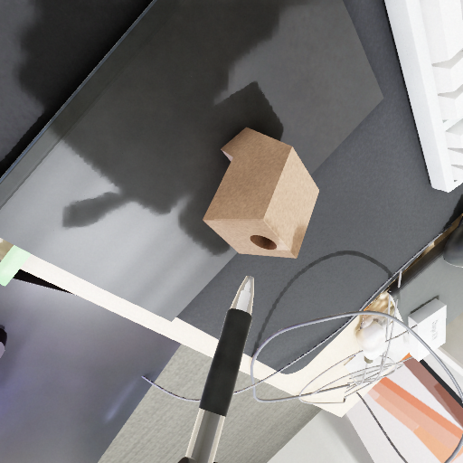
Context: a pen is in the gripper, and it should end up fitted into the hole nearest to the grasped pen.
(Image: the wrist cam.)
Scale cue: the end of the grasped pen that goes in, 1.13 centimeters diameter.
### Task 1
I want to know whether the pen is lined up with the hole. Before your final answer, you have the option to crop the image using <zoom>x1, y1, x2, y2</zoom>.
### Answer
<zoom>140, 190, 300, 350</zoom>
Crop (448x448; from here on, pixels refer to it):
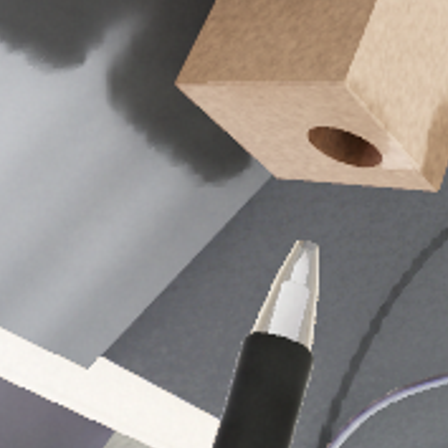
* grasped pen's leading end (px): (307, 244)
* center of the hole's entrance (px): (344, 147)
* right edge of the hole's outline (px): (382, 162)
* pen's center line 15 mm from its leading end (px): (283, 332)
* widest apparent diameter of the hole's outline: 80 px
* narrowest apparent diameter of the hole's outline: 32 px
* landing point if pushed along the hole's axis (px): (345, 147)
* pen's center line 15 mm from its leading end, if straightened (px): (274, 332)

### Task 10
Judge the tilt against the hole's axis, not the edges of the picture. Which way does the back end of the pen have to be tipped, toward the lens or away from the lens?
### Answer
Away from the lens

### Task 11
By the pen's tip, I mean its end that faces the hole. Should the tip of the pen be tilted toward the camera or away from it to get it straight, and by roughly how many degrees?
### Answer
Toward the camera, 6°

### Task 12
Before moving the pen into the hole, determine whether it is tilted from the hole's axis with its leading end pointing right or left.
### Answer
left

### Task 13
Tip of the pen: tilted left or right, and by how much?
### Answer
Left by 5°
